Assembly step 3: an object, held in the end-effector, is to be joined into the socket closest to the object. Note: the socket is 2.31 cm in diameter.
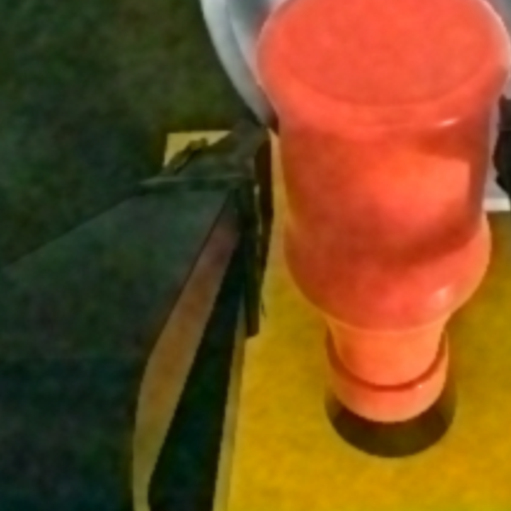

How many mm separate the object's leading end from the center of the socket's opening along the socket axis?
4.3 mm
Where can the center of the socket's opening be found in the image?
[389, 394]
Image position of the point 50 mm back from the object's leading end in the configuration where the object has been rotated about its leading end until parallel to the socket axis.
[385, 178]
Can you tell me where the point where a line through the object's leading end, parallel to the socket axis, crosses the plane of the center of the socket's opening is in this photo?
[386, 384]
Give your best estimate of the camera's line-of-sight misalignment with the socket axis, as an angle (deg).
30 deg
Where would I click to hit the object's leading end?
[386, 371]
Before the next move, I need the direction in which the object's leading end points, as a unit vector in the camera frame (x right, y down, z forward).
[0.06, 0.75, 0.66]
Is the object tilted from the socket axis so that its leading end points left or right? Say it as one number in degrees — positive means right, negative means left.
0
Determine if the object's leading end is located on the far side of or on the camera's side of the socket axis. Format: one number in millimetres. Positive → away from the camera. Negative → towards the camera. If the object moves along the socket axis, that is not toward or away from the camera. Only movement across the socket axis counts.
1.9
